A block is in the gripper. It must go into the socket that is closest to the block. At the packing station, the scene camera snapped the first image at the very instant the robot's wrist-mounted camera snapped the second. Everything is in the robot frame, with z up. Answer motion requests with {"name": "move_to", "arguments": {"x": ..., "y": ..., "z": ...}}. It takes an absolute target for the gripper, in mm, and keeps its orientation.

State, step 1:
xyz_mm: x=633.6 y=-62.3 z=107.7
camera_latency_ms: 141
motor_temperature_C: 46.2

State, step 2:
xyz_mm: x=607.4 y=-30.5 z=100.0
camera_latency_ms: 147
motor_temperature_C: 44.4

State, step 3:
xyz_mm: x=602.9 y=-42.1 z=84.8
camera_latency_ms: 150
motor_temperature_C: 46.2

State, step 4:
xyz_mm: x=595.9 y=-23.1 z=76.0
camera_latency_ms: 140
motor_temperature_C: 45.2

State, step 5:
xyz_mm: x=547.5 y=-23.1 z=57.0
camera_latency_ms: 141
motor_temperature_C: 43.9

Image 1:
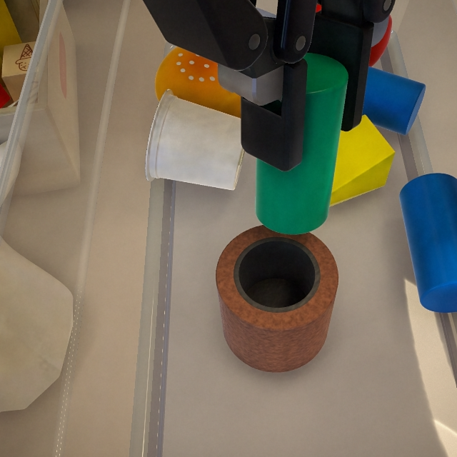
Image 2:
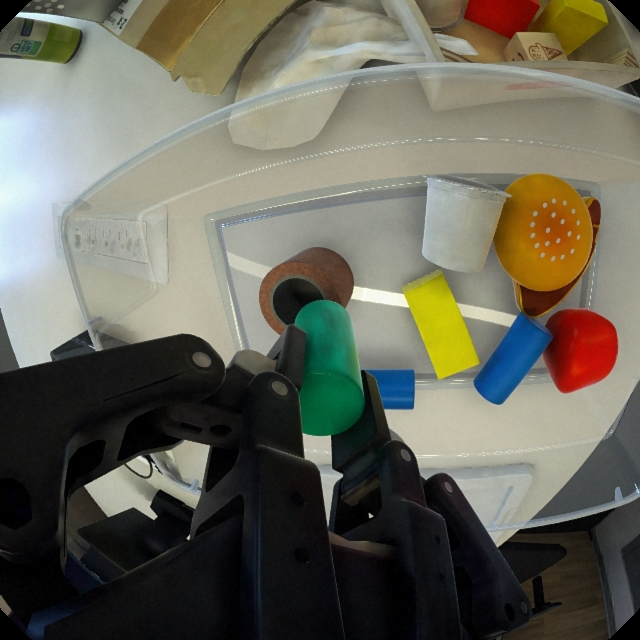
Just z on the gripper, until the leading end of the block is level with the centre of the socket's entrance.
{"name": "move_to", "arguments": {"x": 547.5, "y": -23.1, "z": 40.4}}
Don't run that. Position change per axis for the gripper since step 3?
x=-55.4 y=19.0 z=-27.8
